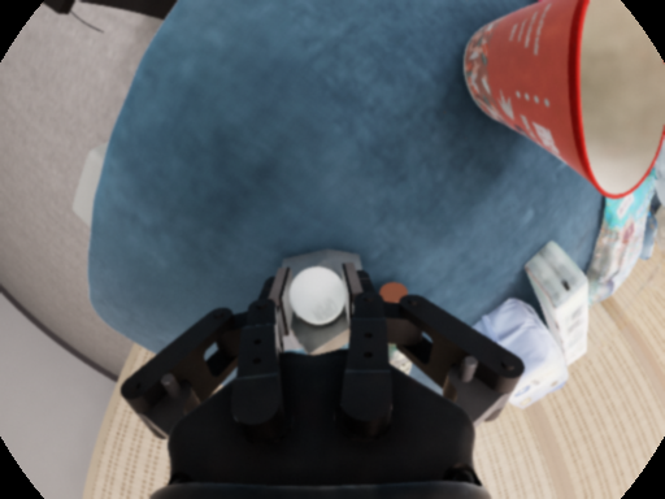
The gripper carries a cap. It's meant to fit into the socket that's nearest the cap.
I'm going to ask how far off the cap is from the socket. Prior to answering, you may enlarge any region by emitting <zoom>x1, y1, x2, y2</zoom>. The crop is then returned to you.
<zoom>250, 230, 380, 360</zoom>
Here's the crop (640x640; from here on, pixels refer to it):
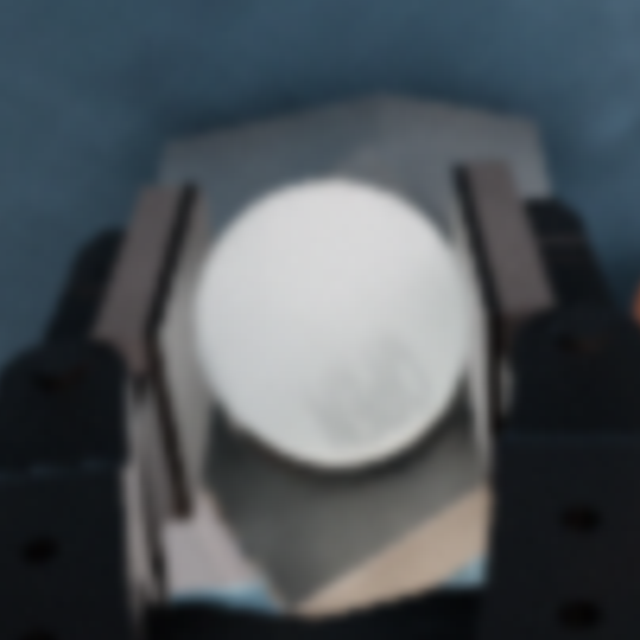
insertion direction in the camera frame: [0.10, 0.67, 0.74]
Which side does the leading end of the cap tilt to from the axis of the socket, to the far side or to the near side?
far side
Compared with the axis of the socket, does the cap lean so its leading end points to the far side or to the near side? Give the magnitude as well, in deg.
24° to the far side
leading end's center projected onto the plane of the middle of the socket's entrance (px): [347, 367]
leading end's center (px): [338, 336]
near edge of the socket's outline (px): [377, 480]
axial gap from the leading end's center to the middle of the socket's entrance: 7.4 mm
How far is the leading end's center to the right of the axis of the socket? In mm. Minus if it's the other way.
0.2
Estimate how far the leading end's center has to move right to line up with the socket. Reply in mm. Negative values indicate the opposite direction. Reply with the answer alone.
-0.2
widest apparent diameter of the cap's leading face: 254 px
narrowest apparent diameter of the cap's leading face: 251 px
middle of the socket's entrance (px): [346, 369]
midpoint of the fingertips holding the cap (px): [331, 271]
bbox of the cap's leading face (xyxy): [212, 212, 466, 464]
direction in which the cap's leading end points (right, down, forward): [0.01, 0.32, 0.95]
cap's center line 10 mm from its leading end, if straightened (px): [326, 290]
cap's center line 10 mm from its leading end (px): [333, 323]
